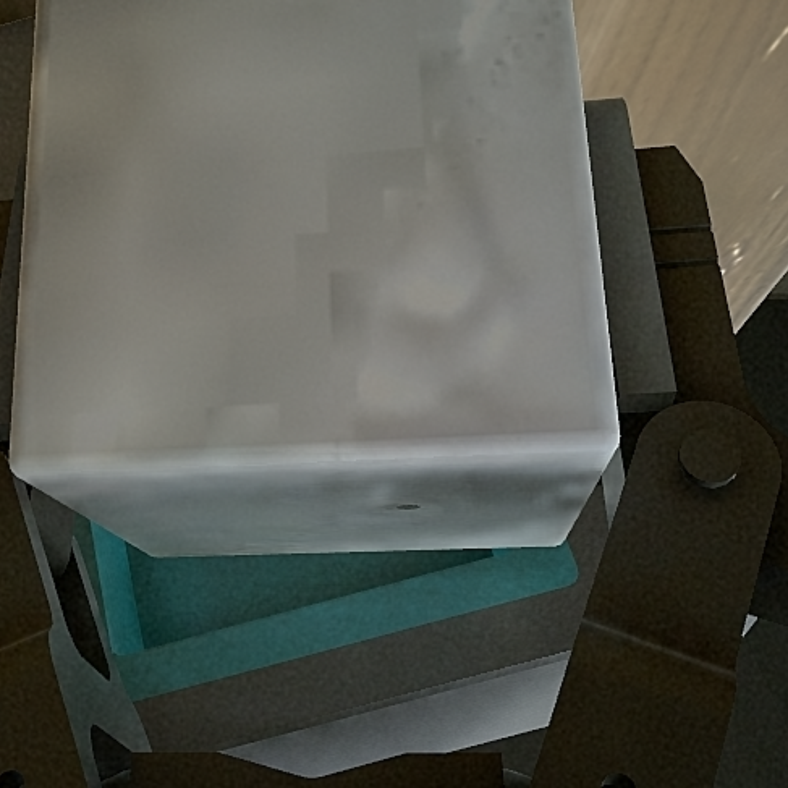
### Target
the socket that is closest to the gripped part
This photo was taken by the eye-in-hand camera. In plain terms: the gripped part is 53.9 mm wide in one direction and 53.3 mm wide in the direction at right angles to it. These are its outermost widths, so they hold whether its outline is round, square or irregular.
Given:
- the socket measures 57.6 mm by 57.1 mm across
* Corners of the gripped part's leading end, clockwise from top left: [156, 195], [530, 165], [565, 547], [148, 559]
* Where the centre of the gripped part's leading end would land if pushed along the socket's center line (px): [353, 409]
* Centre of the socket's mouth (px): [267, 423]
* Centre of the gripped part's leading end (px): [344, 357]

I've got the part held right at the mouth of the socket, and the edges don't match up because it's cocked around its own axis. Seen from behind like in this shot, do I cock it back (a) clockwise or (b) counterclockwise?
b

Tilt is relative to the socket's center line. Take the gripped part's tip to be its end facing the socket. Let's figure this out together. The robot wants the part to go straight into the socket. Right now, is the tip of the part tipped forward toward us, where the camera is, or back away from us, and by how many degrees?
Back away from us, 10 degrees.

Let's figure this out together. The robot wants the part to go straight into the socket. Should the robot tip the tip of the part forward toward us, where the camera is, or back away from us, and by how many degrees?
Forward toward us, 10 degrees.
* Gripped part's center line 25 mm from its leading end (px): [325, 292]

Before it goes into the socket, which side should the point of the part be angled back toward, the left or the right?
It should be angled back toward the left.

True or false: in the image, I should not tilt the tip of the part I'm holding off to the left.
False
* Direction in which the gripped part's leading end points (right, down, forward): [0.18, 0.31, 0.93]
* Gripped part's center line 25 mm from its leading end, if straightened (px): [327, 256]
